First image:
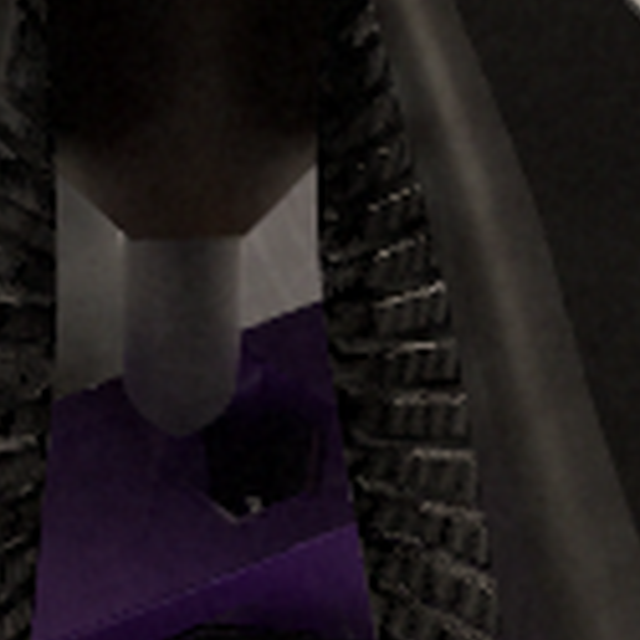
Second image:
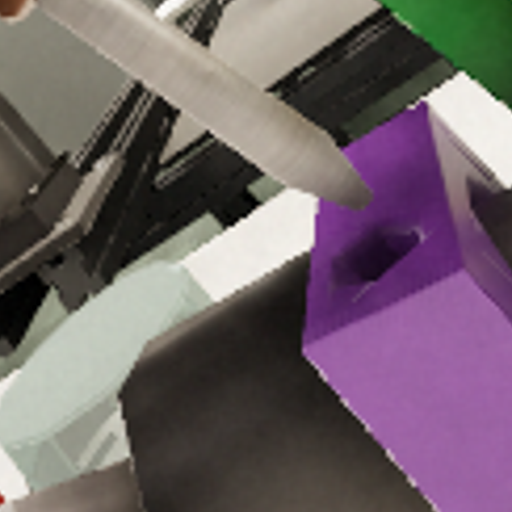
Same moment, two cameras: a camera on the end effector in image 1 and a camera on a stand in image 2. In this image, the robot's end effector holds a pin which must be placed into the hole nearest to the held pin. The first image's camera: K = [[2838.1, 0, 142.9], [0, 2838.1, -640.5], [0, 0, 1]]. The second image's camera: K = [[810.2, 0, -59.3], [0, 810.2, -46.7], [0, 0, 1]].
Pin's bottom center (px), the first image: [179, 418]
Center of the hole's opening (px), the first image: [246, 442]
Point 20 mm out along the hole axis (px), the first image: [198, 215]
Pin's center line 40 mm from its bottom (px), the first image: [184, 58]
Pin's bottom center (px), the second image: [366, 203]
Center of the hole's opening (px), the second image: [374, 249]
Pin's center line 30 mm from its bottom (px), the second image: [84, 1]
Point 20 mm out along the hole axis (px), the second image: [211, 65]
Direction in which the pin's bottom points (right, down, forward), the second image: [0.79, 0.58, -0.22]
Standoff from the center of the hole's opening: 2.4 mm
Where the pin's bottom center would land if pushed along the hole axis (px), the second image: [386, 225]
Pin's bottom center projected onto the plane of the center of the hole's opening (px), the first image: [185, 443]

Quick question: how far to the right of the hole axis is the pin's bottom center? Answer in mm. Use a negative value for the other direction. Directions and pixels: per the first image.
-3.3

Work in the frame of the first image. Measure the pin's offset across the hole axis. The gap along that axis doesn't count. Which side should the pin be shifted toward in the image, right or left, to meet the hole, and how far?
Right, 3.3 mm

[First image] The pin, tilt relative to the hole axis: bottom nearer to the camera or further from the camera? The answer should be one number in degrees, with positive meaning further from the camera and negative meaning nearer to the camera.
13

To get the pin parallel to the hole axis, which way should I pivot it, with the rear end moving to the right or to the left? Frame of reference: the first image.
Left

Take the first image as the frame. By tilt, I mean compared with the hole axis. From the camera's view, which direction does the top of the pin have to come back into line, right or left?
Left

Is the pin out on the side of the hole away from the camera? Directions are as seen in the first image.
Yes

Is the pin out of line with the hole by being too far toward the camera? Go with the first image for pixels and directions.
No
